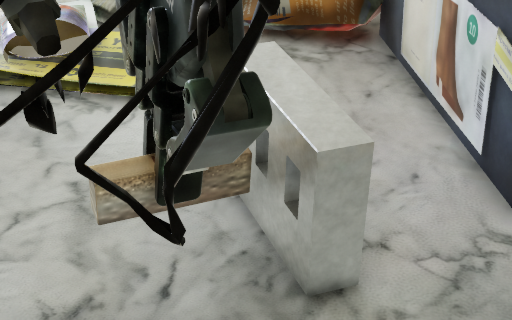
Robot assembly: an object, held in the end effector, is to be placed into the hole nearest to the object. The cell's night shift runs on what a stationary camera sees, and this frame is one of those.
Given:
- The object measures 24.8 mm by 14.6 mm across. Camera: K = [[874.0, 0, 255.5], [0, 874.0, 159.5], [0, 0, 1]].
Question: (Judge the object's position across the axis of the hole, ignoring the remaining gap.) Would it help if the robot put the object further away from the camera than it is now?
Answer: No
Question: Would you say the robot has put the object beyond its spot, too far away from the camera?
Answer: Yes
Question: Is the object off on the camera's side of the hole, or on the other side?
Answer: the other side
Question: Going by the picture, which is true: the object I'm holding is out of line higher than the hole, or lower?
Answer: lower
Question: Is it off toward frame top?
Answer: No
